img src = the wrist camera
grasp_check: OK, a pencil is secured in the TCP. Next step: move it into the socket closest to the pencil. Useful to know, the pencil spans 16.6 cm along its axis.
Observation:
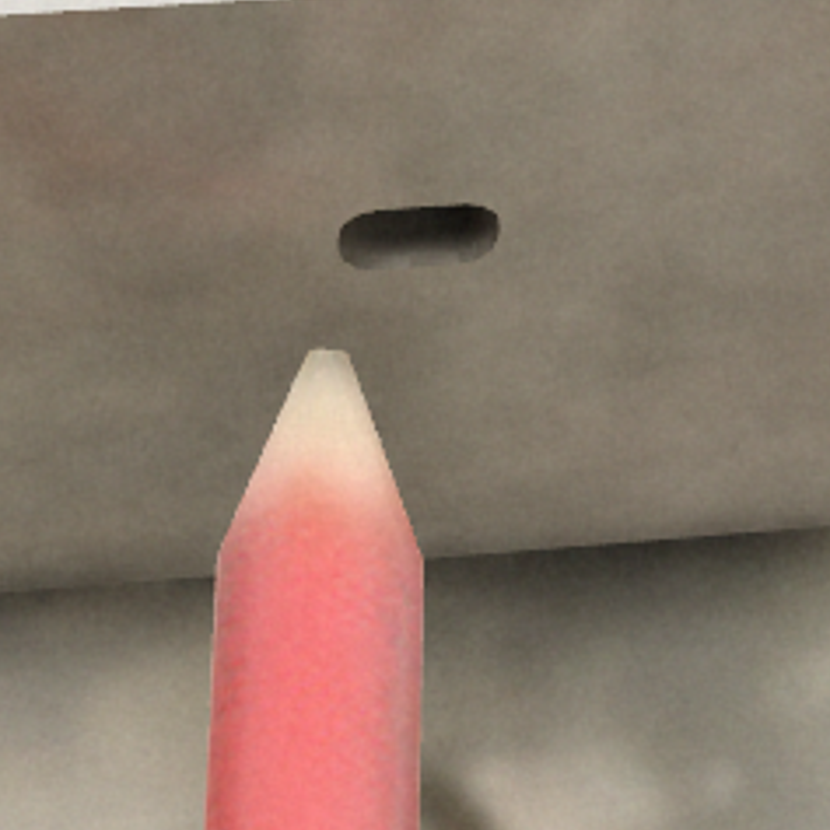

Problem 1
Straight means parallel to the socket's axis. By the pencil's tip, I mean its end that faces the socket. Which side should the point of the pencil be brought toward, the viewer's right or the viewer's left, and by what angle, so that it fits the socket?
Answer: The viewer's left, 8°
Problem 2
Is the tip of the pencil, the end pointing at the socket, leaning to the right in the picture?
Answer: Yes
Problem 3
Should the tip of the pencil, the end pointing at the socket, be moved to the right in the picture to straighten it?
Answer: No
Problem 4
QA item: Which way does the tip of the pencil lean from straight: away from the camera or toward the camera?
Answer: The tip leans 2° toward the camera.
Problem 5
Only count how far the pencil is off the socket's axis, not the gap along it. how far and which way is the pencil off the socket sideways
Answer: 6.9 mm left
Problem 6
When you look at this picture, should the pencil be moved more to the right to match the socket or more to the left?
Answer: right
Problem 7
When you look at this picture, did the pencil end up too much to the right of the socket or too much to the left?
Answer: left
